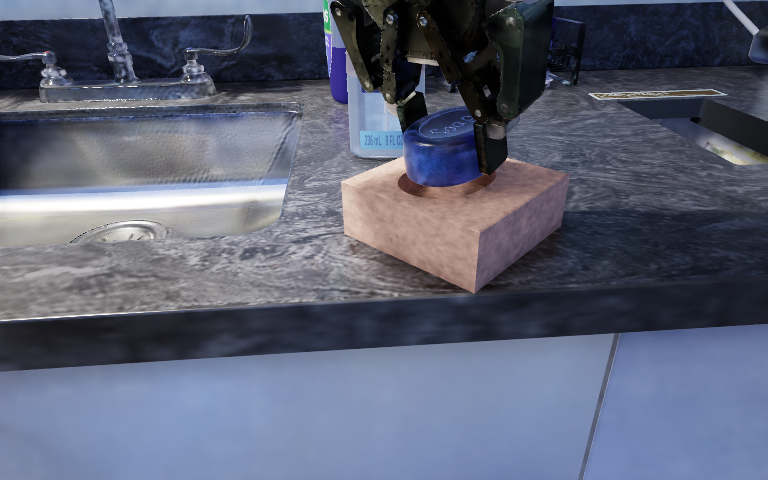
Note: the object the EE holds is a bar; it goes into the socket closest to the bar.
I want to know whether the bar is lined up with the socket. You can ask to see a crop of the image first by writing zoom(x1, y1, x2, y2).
zoom(320, 40, 550, 270)
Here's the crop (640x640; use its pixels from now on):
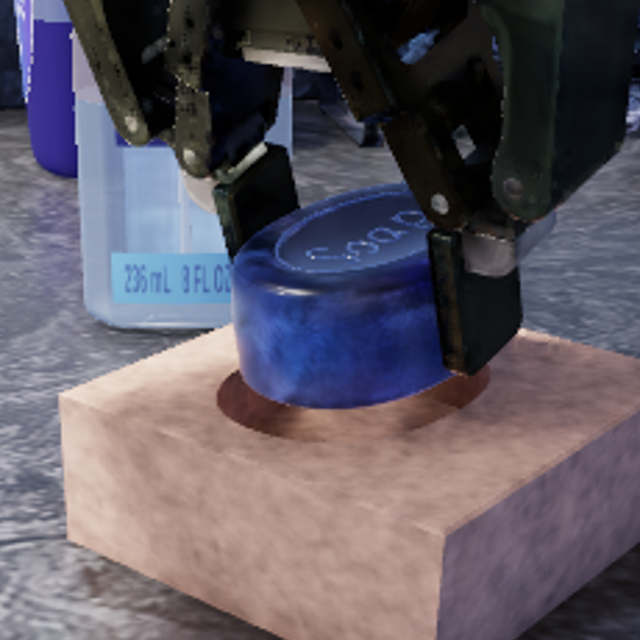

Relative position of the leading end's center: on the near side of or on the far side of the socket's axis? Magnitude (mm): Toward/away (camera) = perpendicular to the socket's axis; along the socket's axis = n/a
3.5 mm to the near side

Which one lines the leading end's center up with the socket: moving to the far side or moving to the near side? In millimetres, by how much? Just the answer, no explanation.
3.5 mm to the far side

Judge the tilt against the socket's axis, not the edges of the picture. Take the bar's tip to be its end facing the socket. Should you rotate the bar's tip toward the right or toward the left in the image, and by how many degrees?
Toward the left, 5°

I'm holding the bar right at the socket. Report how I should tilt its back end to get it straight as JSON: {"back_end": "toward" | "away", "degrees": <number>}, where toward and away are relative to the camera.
{"back_end": "away", "degrees": 4}

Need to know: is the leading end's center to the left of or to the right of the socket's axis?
Right

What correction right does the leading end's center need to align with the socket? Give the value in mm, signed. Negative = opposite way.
-4.3
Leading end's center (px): [375, 345]
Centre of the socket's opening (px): [355, 381]
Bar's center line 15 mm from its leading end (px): [372, 287]
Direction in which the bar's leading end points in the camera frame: [0.11, 0.83, 0.54]
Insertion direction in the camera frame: [0.02, 0.87, 0.49]
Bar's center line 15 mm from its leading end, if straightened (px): [378, 285]
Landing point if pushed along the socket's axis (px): [372, 388]
